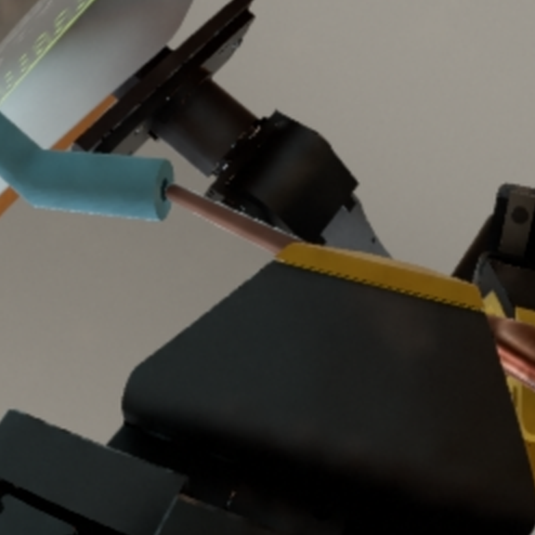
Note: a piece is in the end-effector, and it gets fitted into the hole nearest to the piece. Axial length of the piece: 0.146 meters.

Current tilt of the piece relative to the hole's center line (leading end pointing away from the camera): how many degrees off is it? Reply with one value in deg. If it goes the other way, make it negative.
17
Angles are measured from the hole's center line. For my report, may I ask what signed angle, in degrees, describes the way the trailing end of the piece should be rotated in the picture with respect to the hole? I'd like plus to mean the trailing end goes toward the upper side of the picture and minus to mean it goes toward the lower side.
+18°
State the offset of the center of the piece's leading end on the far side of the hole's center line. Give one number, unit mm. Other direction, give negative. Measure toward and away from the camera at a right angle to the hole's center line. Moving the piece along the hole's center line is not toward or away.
-1.9
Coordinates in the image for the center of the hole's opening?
[164, 190]
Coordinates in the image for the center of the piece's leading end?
[167, 189]
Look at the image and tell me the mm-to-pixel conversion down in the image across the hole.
3.8
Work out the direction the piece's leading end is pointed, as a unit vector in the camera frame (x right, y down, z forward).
[-0.77, -0.39, 0.51]
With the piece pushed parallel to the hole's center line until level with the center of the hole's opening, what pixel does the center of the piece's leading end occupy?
[162, 188]
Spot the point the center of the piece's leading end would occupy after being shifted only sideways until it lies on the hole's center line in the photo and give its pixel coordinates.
[169, 190]
